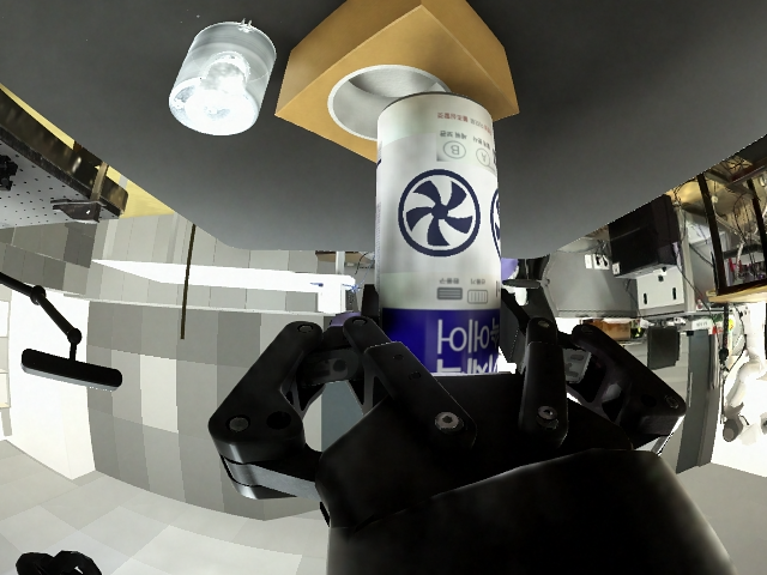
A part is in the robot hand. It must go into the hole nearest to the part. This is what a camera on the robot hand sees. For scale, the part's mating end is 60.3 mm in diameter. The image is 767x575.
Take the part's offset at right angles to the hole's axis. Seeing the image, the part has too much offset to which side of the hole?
The right

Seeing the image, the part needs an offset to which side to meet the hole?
The left

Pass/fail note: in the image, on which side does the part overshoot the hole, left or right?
Right

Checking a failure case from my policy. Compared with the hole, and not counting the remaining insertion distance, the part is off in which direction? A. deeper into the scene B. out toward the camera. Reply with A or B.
A

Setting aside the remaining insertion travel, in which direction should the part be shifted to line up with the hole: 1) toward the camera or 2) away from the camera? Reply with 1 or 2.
1

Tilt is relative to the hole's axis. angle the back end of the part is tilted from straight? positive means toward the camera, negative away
-7°

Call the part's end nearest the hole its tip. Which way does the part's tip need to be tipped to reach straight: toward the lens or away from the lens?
Away from the lens, by 7°.
